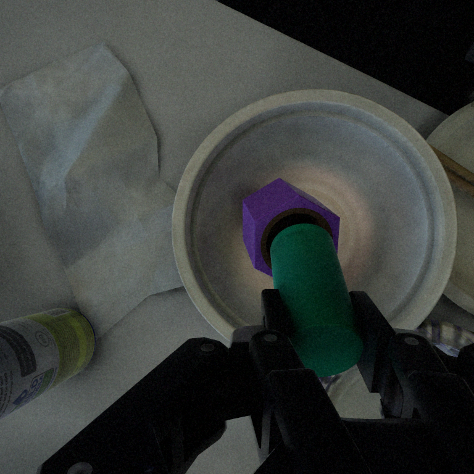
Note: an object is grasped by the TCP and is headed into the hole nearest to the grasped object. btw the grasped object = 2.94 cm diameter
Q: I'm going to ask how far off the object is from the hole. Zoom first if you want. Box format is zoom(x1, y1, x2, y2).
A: zoom(190, 180, 400, 390)
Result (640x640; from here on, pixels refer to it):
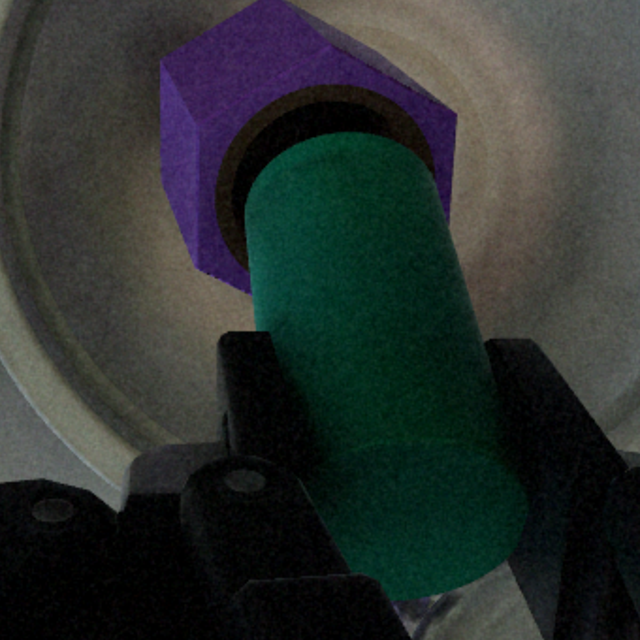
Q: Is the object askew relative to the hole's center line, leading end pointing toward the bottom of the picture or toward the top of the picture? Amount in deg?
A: Up, 18°
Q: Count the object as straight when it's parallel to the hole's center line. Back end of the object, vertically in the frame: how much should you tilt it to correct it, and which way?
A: 18°, up
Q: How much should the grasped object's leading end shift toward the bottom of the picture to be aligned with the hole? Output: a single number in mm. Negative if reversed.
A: 0.0
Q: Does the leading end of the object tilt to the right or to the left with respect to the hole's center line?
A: Right
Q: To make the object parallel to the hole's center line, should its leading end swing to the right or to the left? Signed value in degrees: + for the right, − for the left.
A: -6
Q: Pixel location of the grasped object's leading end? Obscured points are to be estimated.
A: (340, 209)
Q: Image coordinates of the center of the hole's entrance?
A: (326, 193)
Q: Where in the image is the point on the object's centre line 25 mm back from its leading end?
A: (363, 322)
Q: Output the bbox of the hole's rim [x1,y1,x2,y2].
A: [232, 100, 418, 281]
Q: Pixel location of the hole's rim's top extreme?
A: (330, 100)
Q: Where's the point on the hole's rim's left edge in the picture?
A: (231, 196)
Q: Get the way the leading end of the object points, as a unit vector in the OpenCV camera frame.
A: [0.00, -0.60, 0.80]
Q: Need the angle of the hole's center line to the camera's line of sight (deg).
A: 24°
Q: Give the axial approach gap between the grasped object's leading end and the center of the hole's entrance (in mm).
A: 7.4 mm
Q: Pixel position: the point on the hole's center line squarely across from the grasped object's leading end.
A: (338, 209)
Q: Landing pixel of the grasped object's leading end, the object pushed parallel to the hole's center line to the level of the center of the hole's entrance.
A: (328, 193)
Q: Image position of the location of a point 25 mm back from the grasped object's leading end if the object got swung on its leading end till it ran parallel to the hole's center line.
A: (388, 272)
